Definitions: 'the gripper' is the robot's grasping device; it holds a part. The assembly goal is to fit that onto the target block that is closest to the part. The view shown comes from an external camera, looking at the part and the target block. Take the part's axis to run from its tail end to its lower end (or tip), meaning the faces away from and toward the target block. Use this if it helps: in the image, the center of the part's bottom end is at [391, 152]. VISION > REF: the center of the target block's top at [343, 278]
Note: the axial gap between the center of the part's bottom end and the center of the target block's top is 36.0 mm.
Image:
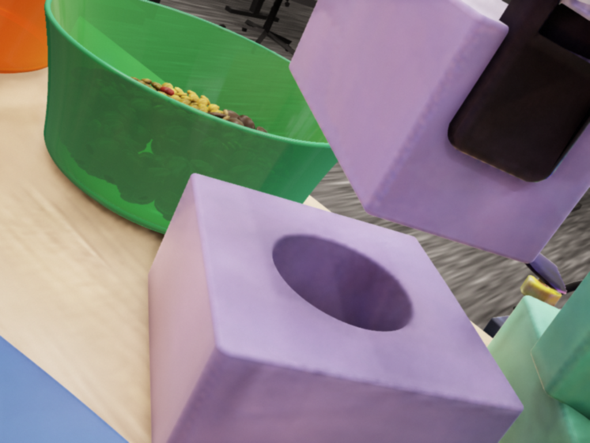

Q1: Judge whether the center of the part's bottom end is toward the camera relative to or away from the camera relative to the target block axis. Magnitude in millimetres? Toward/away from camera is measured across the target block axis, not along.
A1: Toward, 3.4 mm

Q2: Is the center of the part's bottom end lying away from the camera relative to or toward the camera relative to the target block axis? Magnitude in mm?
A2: Toward, 3.4 mm

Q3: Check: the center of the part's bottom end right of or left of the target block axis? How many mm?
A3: Left, 4.3 mm

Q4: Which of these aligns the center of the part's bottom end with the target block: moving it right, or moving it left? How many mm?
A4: Right, 4.3 mm

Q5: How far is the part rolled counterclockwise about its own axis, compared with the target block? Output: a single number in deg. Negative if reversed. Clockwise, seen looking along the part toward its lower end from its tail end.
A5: 0

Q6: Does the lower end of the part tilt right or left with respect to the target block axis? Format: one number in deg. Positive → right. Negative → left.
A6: -1

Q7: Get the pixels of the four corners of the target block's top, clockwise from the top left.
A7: [191, 168], [417, 236], [530, 413], [216, 349]

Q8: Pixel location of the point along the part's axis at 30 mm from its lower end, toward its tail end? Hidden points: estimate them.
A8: [456, 31]

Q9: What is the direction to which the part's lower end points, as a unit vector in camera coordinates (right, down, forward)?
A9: [-0.41, 0.81, 0.42]

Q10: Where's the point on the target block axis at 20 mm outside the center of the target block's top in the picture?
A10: [378, 213]

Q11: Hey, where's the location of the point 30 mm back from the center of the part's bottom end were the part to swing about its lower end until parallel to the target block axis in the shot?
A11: [455, 30]

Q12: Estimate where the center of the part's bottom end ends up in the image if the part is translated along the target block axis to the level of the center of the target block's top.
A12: [325, 275]

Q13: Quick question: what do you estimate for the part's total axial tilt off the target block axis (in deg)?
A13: 1°
